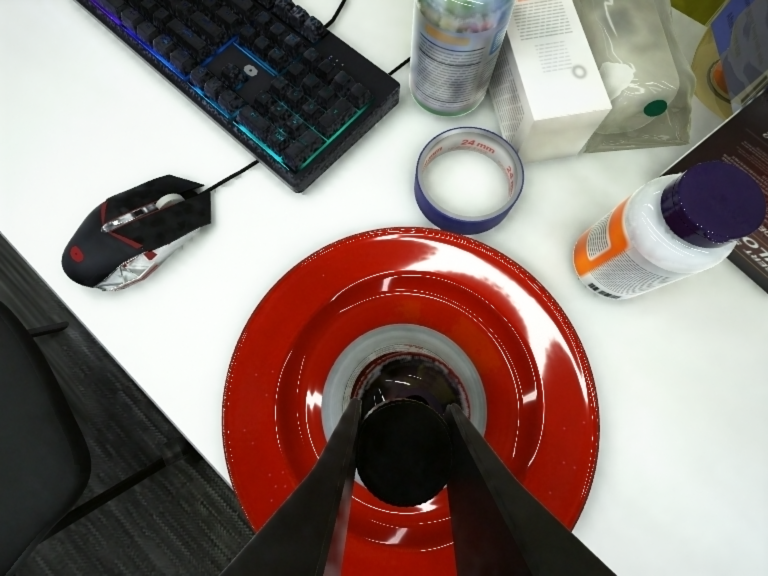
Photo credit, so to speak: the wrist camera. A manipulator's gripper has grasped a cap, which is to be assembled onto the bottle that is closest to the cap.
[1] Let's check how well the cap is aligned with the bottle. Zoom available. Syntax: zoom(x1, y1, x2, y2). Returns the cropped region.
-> zoom(310, 370, 500, 560)
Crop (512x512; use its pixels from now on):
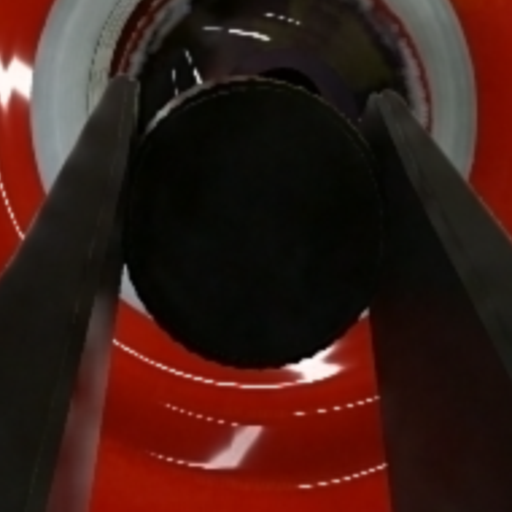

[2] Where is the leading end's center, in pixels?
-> (242, 196)

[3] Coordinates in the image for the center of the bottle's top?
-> (285, 125)

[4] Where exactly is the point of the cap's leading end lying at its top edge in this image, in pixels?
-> (241, 73)

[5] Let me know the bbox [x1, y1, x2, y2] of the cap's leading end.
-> [125, 76, 359, 324]

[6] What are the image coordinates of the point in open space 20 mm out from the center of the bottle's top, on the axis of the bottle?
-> (295, 135)

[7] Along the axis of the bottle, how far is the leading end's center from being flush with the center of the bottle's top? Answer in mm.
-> Can't tell exactly from nearly end-on: roughly 23 to 40 mm. A side view would help.

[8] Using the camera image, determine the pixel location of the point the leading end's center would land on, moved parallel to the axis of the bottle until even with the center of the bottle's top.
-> (236, 163)

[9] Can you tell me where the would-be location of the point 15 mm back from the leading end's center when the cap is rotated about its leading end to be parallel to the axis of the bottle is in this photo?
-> (246, 216)

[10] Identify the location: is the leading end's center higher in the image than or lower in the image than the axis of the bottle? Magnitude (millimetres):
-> Lower, 5 mm

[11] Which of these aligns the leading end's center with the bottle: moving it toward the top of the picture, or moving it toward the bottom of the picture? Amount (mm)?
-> Up, 5 mm

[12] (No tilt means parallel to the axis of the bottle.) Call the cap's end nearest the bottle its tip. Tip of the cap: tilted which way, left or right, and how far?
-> 3° to the left

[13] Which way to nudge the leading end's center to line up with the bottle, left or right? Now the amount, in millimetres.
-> Right, 7 mm

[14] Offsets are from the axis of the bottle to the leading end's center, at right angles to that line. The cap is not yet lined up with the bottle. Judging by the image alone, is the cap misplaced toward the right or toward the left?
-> Toward the left

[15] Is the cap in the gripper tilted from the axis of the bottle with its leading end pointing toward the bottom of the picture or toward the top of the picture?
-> Down

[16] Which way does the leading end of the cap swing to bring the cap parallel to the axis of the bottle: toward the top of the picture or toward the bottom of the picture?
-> Up
